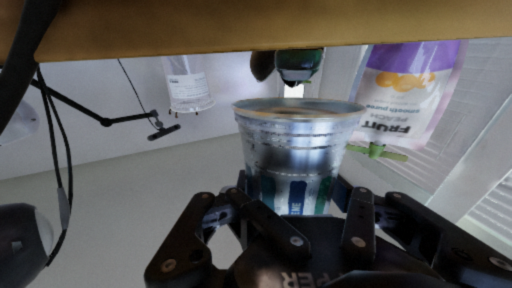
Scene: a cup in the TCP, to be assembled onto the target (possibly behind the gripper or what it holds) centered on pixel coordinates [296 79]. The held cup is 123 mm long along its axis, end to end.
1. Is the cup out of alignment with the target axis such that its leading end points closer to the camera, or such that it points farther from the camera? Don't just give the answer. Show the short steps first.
Leading end at [293, 102]
50 mm back along its center line: [289, 161]
If it were straight, that would be at [289, 155]
The difference has a component of 6.4 px closer to the camera
At about 0.66 px/mm, that's 6.4 / 0.66 = 9.7 mm
Its rear end leans asin(9.7 / 50) = 11° that way, so its leading end points farther from the camera
=> farther
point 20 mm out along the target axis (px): [293, 107]
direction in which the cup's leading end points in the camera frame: [0.00, -0.93, -0.36]
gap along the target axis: 16.6 mm
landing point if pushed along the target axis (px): [295, 80]
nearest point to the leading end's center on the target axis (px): [294, 102]
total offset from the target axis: 0.5 mm
